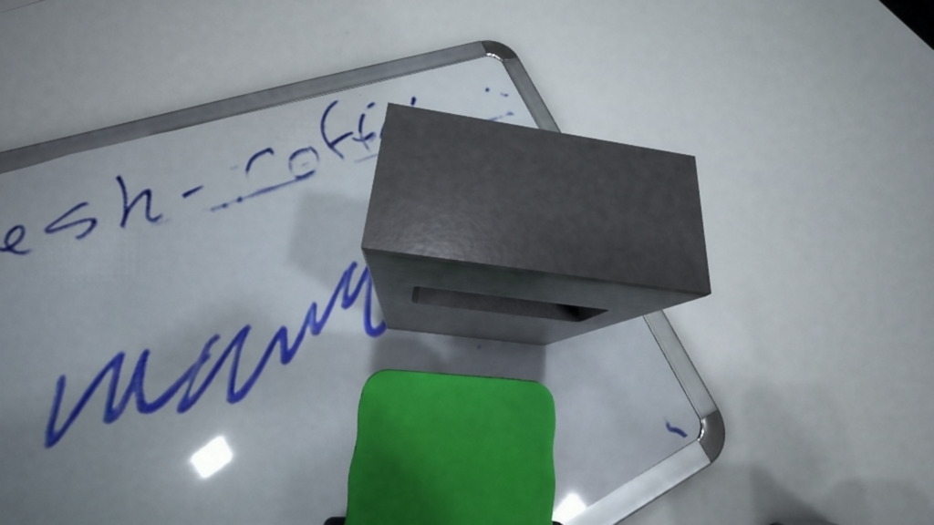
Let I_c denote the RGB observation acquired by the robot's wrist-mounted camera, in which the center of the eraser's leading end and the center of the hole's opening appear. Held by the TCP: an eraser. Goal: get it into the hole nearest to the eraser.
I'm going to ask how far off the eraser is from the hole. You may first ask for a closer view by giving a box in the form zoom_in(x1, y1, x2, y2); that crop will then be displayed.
zoom_in(240, 105, 660, 525)
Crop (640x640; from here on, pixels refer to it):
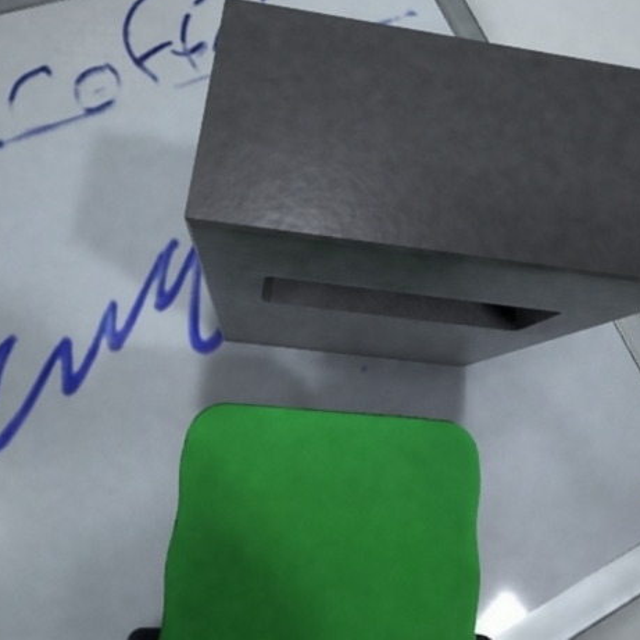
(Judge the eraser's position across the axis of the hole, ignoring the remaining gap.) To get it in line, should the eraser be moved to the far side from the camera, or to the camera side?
To the camera side, 4.1 mm.
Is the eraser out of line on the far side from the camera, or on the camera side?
On the far side from the camera, 4.1 mm.
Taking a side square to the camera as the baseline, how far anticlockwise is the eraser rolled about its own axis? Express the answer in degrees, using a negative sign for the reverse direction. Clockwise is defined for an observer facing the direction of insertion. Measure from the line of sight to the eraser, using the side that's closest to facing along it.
-7
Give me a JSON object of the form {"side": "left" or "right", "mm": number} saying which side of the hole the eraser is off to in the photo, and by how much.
{"side": "left", "mm": 12.9}
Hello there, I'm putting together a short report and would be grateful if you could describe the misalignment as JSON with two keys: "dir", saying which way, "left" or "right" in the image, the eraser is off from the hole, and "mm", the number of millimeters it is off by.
{"dir": "left", "mm": 12.9}
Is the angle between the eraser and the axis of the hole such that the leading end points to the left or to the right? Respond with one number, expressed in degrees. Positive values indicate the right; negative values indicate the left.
-1
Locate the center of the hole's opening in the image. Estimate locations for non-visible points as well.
[404, 306]
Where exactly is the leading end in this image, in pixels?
[333, 409]
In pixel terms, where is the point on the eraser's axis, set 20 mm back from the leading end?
[326, 517]
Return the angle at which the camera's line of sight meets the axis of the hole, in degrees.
77
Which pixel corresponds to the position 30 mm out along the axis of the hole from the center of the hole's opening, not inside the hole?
[395, 460]
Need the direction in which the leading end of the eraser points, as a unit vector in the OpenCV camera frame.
[0.07, -0.95, 0.31]
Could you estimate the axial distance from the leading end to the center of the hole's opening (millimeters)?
21.6
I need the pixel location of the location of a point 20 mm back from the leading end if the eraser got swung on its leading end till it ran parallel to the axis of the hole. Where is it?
[324, 517]
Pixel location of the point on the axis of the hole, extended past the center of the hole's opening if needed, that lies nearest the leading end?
[398, 414]
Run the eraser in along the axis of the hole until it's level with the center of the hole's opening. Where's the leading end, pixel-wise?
[343, 306]
